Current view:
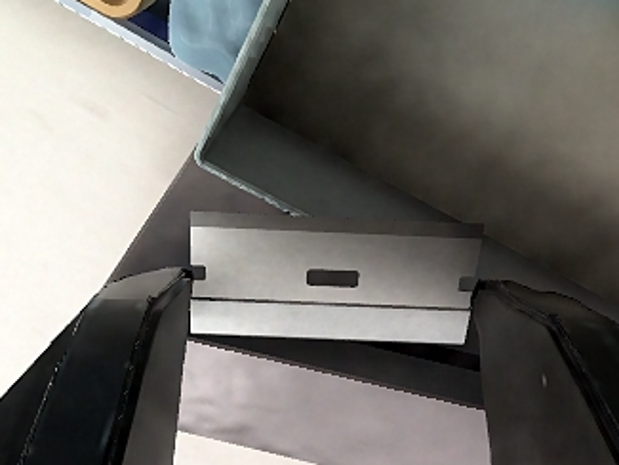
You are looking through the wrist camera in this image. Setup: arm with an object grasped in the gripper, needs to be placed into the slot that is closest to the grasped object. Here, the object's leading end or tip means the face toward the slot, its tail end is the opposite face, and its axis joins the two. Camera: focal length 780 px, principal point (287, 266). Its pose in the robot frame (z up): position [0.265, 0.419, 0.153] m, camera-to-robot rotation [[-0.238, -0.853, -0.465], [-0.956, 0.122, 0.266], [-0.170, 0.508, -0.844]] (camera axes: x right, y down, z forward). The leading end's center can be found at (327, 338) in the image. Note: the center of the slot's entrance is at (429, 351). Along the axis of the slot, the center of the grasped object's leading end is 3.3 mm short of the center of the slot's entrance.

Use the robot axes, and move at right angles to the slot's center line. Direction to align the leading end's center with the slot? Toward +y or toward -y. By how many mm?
-y, 14.3 mm
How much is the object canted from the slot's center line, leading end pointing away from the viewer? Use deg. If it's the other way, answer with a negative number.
0
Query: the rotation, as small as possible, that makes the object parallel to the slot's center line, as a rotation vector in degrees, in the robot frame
[0, -1, -7]
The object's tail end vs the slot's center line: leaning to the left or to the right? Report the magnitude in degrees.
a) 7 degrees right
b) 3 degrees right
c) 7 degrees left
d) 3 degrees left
c
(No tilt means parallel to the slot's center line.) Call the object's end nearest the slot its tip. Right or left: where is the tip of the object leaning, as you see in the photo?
right
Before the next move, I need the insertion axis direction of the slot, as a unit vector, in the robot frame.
[-0.91, 0.40, 0.00]
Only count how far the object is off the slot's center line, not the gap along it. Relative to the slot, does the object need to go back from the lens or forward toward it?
Back from the lens, 8.7 mm.
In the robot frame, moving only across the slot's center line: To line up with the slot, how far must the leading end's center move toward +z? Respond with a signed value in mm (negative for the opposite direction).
-7.1
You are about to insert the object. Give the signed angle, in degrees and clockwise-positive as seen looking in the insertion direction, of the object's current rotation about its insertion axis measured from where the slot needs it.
-8°
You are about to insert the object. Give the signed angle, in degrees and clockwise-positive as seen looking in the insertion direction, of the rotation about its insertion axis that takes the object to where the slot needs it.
+8°
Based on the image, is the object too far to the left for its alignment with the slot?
Yes
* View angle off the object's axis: 54 degrees
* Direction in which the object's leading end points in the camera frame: [-0.05, 0.86, 0.51]
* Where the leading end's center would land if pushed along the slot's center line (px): (322, 355)
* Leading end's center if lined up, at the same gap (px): (435, 335)
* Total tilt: 7 degrees
